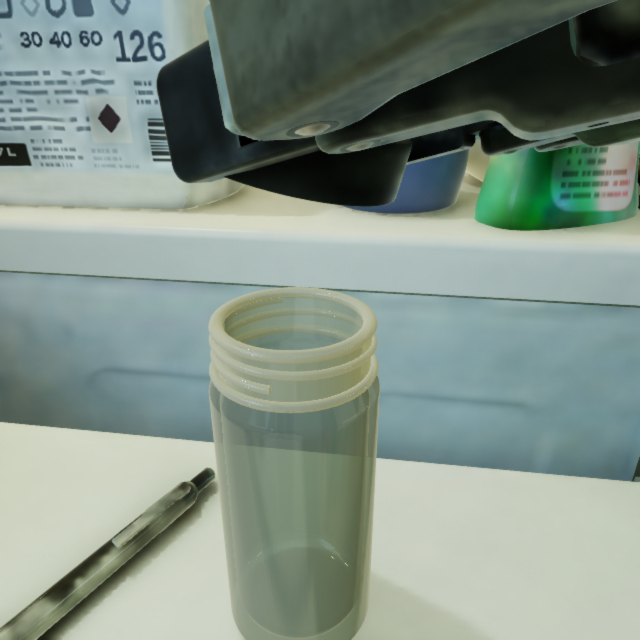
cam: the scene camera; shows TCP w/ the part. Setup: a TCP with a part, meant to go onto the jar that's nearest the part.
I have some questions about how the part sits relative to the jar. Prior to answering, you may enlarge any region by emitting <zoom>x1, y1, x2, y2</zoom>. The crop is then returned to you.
<zoom>160, 130, 480, 450</zoom>
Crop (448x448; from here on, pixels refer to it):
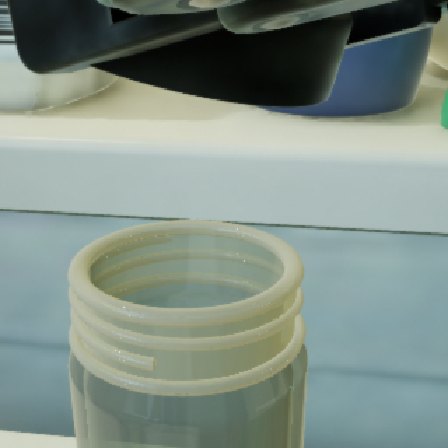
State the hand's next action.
Tilt the part's top 14.2 deg to the left and 3.0 deg away from the viewer, pivoting on its bottom. Then slide it straight on.
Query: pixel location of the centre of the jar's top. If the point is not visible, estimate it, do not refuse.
[186, 258]
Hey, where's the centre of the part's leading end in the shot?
[180, 54]
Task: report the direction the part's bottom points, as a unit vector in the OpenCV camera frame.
[-0.24, 0.87, 0.44]
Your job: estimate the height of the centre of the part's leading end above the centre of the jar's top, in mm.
37
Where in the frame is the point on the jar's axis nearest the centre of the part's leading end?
[180, 54]
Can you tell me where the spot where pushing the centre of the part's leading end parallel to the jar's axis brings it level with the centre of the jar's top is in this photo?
[186, 258]
